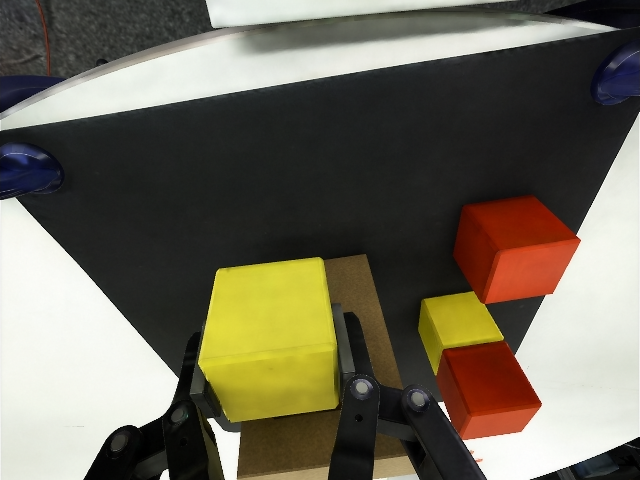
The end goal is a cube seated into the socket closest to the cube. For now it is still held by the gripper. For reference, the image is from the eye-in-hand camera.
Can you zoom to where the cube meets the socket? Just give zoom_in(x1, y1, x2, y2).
zoom_in(170, 240, 410, 480)
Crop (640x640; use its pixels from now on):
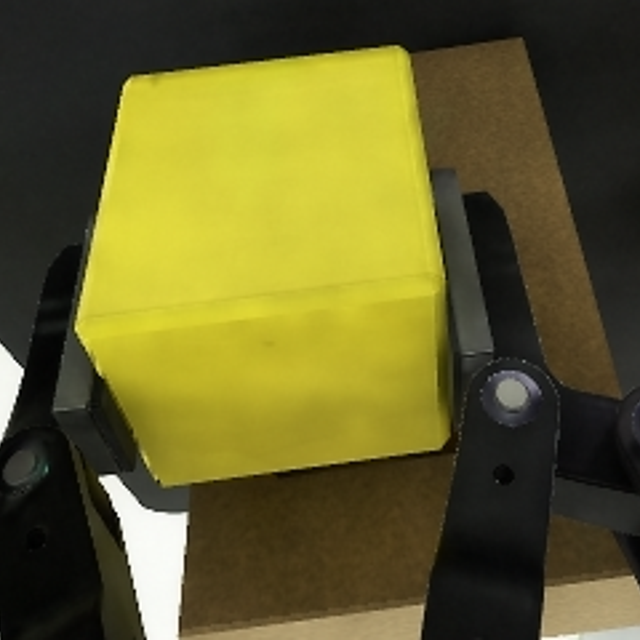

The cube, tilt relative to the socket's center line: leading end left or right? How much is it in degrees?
4 deg left

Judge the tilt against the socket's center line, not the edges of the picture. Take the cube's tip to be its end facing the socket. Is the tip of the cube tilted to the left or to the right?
The tip is tilted to the left.

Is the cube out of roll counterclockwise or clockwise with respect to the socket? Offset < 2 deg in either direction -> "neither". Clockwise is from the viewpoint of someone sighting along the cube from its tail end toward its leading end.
neither

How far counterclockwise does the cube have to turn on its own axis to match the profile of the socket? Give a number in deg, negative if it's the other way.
-1

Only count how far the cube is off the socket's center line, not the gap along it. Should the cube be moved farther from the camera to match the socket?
Yes

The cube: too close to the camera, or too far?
Too close

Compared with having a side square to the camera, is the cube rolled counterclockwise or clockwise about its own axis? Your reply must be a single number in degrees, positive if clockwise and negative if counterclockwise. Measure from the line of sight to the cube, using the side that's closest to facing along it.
12

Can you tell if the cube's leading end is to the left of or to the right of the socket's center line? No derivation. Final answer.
left

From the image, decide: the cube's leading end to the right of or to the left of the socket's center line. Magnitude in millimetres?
13.4 mm left
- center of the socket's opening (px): (372, 334)
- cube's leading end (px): (301, 335)
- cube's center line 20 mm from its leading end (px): (286, 274)
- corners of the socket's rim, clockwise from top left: (255, 245), (476, 214), (518, 445), (245, 483)
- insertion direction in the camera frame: [0.12, 0.74, 0.66]
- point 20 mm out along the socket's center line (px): (359, 285)
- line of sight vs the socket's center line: 29 deg
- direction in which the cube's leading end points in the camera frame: [0.06, 0.77, 0.63]
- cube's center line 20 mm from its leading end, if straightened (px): (279, 278)
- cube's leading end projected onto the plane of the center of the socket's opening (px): (323, 391)
